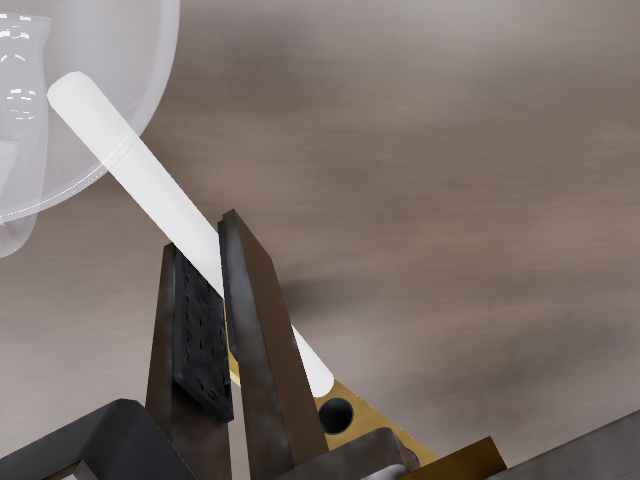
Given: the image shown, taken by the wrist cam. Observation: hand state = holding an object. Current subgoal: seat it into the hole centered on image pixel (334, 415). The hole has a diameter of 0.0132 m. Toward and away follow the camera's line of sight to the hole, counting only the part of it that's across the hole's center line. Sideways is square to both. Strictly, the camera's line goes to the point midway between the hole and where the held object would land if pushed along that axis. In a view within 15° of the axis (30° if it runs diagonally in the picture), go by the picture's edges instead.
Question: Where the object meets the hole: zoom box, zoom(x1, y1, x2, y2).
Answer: zoom(290, 330, 430, 470)
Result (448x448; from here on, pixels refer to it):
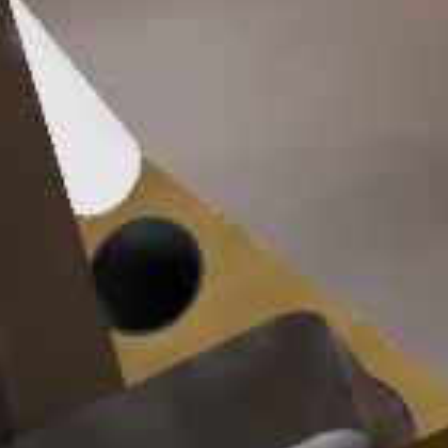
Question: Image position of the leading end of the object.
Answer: x=99, y=174
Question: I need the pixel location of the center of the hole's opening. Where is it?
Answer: x=143, y=275
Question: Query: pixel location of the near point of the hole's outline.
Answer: x=173, y=318
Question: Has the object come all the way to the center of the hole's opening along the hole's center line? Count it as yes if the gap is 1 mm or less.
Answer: No
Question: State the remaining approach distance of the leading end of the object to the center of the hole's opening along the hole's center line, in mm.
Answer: 6 mm
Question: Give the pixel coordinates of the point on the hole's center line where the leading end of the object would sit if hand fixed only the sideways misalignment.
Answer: x=128, y=252
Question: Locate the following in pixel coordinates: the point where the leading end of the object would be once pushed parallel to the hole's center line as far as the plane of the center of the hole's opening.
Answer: x=114, y=197
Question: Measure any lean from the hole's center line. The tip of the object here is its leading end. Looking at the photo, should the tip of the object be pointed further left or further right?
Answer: It should be pointed further left.
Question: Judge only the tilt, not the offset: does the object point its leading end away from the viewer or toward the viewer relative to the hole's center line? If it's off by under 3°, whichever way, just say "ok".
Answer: Toward
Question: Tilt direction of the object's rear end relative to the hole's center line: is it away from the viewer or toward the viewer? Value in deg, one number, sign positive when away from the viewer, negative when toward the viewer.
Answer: +7
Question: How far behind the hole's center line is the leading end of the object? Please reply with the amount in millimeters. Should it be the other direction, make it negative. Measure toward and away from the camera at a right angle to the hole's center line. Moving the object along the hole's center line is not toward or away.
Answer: +11
